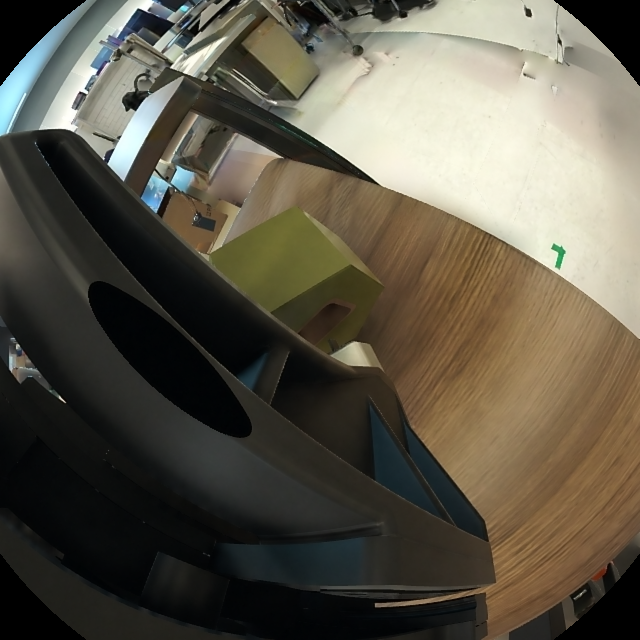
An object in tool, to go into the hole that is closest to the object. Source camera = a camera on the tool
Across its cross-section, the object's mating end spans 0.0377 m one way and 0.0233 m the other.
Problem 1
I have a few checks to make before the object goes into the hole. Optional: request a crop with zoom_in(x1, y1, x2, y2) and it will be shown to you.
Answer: zoom_in(250, 260, 400, 410)
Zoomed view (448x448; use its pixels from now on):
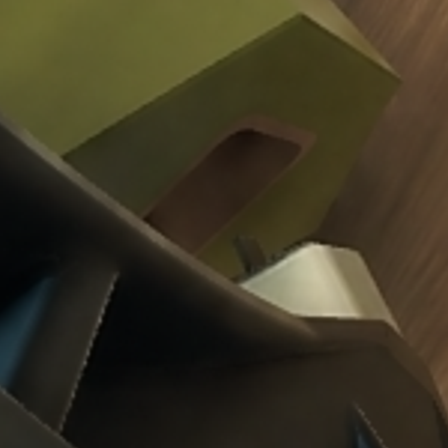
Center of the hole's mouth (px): (189, 220)
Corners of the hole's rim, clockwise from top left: (62, 297), (237, 125), (309, 146), (152, 292)
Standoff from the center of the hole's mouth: 7.7 mm
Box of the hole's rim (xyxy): [62, 125, 309, 297]
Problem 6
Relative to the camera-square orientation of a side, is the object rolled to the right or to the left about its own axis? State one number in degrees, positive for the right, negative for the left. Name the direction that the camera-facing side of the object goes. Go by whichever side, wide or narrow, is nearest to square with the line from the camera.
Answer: -28
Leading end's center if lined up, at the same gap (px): (215, 258)
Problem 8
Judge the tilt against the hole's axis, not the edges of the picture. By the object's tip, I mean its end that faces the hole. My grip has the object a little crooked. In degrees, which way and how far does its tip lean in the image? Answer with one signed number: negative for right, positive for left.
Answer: -9°
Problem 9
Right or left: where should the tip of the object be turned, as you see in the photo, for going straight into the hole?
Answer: left
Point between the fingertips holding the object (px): (280, 408)
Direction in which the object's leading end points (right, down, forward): [-0.40, -0.82, 0.41]
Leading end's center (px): (213, 259)
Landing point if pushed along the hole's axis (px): (186, 221)
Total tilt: 9°
